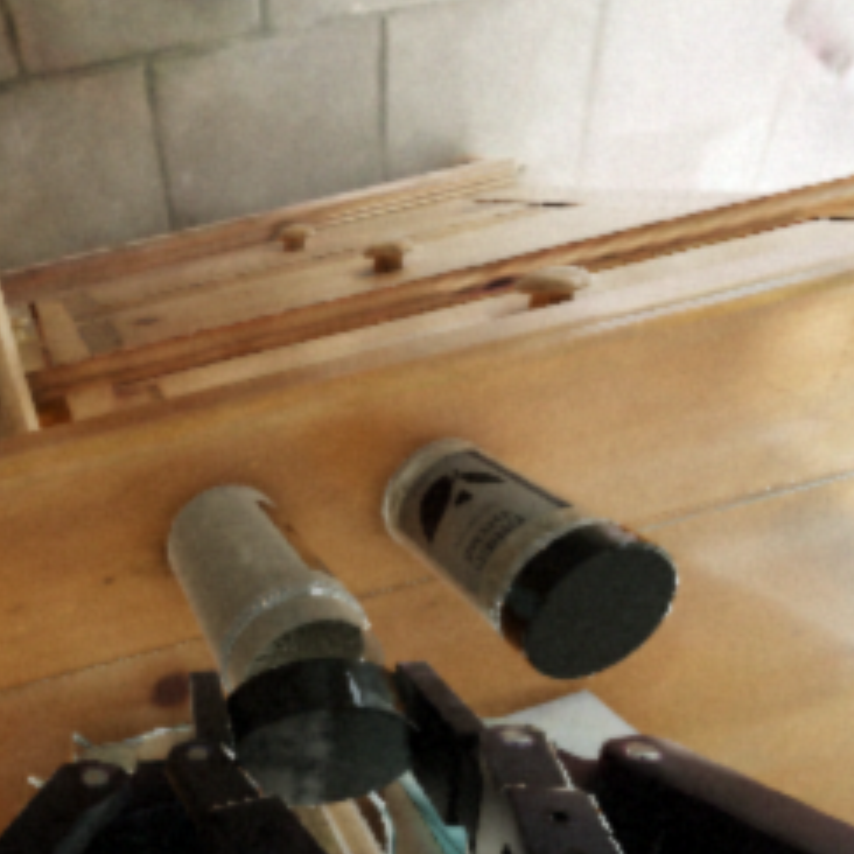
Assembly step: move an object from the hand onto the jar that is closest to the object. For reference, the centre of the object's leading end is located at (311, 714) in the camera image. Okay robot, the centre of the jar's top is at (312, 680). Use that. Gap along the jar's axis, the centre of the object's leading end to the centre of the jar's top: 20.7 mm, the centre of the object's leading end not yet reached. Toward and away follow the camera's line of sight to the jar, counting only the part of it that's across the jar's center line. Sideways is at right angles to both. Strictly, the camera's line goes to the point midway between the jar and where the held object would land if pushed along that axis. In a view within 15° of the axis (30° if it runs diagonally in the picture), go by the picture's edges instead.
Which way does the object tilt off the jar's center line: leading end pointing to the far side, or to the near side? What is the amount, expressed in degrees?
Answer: near side, 10°
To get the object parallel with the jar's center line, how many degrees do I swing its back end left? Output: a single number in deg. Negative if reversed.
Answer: -17
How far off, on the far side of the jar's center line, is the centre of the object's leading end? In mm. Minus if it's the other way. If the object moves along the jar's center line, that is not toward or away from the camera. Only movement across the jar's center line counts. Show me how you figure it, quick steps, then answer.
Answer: Leading end at (311, 714), jar at (312, 680)
Gap along the axis ≈ 20.7 mm
Pushed straight on, it lands at (281, 663)
Its miss has a component of 30.2 px to the near side
Scale that way ≈ 2.86 px/mm
Offset = 30.2 / 2.86 = 10.6 mm
Answer: -10.6
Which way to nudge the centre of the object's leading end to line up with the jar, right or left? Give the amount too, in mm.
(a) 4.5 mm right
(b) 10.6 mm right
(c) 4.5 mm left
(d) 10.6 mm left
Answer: a
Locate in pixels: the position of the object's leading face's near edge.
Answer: (274, 665)
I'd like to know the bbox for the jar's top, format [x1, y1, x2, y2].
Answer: [239, 615, 384, 738]
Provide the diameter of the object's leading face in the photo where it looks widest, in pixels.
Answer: 194 px
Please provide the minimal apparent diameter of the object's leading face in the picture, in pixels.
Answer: 103 px
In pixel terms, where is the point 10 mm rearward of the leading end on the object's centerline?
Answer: (319, 752)
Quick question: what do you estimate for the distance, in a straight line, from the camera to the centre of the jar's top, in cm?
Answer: 18.7 cm
